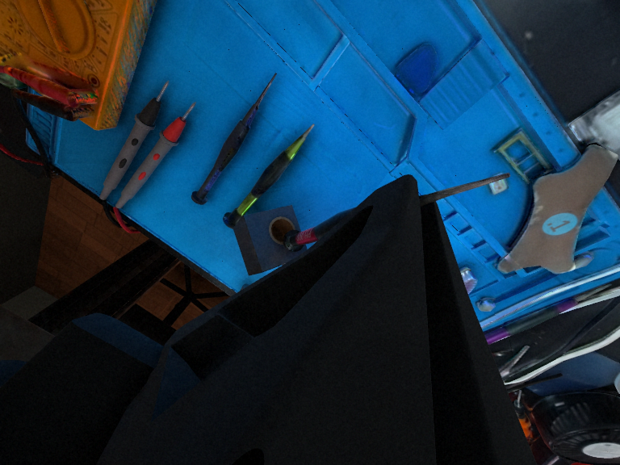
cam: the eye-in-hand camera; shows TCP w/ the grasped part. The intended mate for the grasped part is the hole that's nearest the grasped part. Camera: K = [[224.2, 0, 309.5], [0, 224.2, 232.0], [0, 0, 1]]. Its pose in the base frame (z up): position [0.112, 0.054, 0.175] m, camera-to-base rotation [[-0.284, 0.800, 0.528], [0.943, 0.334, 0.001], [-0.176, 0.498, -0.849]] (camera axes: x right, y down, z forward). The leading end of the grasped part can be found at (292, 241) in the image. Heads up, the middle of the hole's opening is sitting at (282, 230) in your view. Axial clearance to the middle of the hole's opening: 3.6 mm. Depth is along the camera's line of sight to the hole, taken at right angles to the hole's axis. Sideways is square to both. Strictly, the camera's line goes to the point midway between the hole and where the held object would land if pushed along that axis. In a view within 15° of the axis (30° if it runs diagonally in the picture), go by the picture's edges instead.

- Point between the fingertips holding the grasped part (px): (405, 194)
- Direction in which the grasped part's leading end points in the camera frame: [-0.44, 0.15, 0.89]
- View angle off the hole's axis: 26°
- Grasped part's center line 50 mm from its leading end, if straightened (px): (333, 222)
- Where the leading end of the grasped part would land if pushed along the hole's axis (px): (290, 242)
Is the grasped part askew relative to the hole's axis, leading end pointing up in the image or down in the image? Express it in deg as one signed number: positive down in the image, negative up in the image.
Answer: -3
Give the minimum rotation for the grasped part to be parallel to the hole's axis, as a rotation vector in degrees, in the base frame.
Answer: [-2, -5, 1]
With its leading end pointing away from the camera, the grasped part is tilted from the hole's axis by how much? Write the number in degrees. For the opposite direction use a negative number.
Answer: 5
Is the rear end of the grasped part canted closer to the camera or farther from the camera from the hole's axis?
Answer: Closer
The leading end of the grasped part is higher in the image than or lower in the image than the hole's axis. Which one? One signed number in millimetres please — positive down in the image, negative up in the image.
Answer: 9.7
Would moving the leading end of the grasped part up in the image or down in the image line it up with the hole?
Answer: Up
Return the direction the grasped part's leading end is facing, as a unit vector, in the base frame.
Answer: [0.71, -0.36, -0.61]
